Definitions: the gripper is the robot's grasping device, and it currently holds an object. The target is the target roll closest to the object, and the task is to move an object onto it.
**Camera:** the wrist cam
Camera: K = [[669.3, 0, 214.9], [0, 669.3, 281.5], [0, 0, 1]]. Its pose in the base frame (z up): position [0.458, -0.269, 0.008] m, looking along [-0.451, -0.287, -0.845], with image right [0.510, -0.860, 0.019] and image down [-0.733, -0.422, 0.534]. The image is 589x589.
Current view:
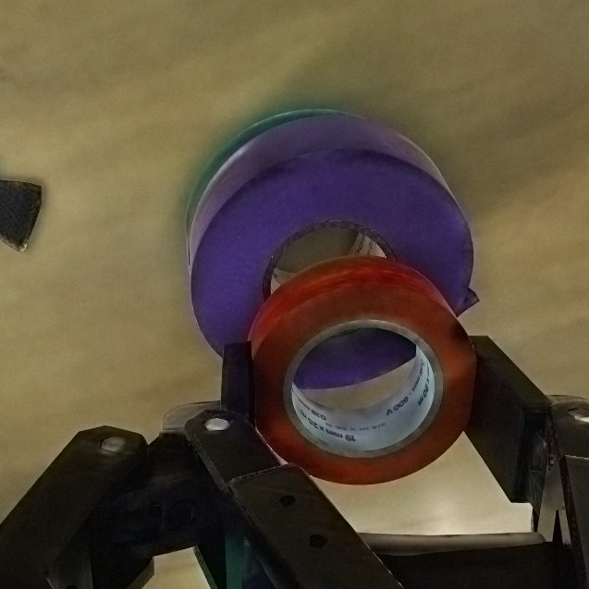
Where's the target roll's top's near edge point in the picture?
[291, 156]

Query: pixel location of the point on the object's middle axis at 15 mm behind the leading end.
[361, 380]

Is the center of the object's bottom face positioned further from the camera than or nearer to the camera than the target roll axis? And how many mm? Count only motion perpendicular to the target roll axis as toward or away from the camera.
Further, 15.9 mm

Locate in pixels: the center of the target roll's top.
[330, 284]

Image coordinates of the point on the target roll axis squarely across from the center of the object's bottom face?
[336, 304]

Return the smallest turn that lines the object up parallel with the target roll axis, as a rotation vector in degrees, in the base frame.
[9, -10, 0]

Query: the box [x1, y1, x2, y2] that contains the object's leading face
[245, 253, 456, 442]

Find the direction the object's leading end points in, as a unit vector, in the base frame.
[-0.17, -0.15, -0.97]

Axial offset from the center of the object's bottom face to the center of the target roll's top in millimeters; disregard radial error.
9.0 mm

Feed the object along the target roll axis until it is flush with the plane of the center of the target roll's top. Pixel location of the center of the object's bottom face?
[343, 332]

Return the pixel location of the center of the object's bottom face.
[350, 353]

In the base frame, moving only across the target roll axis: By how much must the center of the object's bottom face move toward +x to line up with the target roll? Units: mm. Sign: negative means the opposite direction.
+10.4

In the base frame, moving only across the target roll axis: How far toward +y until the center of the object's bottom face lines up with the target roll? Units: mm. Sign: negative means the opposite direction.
+12.1

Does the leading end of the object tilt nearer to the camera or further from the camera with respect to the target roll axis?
Further

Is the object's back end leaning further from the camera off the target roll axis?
No
